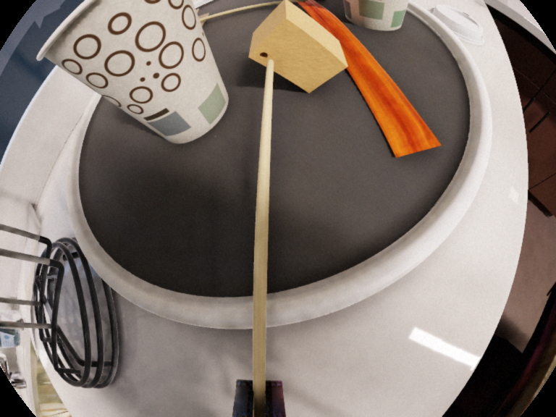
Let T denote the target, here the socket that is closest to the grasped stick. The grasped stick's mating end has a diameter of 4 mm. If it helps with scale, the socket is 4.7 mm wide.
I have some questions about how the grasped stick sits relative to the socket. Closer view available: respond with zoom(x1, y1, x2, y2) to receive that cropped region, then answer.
zoom(230, 10, 330, 110)
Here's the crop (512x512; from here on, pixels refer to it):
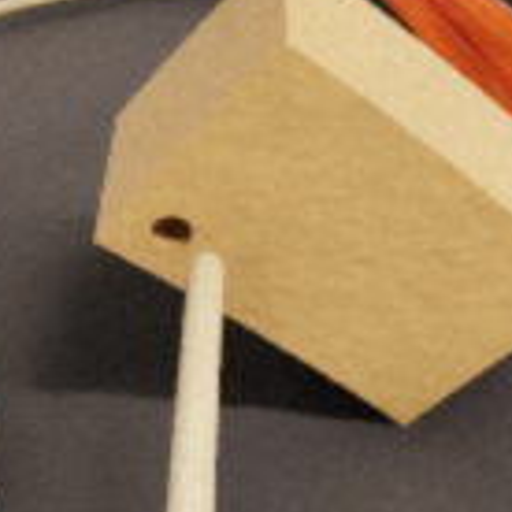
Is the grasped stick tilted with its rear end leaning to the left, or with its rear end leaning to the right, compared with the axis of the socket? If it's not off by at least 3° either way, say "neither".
neither
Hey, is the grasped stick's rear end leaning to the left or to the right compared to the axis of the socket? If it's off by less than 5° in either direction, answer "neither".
neither
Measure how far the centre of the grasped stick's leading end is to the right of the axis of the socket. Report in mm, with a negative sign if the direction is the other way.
+4
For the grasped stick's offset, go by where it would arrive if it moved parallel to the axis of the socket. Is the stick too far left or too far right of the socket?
right
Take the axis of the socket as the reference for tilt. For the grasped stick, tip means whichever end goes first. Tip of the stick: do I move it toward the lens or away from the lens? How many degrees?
Away from the lens, 2°
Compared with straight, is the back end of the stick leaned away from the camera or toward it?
Away from the camera
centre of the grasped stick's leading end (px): [206, 259]
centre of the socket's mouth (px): [171, 232]
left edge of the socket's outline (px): [150, 231]
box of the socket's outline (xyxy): [150, 216, 193, 249]
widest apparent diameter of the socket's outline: 43 px
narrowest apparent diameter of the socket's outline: 33 px
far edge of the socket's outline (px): [170, 249]
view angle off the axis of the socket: 34°
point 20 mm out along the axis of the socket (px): [161, 339]
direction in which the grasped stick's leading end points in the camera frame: [0.02, -0.97, 0.25]
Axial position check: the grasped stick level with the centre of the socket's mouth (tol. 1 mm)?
no
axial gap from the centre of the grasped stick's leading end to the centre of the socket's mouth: 5 mm
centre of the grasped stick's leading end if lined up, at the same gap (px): [169, 258]
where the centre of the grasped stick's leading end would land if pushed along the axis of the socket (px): [207, 233]
